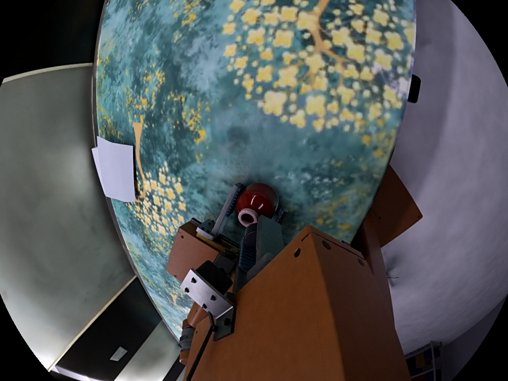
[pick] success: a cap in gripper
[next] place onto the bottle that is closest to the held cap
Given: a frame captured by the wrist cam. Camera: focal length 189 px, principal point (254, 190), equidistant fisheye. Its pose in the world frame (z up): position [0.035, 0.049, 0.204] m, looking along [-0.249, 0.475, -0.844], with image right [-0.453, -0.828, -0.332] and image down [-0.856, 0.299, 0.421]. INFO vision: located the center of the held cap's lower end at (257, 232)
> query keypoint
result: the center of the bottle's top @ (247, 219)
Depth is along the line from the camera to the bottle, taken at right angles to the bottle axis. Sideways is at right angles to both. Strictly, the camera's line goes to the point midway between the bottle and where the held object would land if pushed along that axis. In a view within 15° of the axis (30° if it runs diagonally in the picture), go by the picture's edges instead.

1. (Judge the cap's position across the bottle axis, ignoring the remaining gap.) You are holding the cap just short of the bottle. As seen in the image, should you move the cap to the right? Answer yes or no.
No

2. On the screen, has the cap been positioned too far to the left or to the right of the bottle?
It has been positioned too far to the right.

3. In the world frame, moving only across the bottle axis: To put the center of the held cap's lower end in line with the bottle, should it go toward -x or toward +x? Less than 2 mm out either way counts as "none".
+x

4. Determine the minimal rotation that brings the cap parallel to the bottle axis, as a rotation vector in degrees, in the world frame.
[-13, 7, 0]

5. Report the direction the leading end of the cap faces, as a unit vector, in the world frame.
[0.12, 0.22, -0.97]

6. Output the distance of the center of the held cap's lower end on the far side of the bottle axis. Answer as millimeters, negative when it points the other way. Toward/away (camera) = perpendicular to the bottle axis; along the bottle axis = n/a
2

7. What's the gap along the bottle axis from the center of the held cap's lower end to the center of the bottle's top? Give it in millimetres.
7 mm
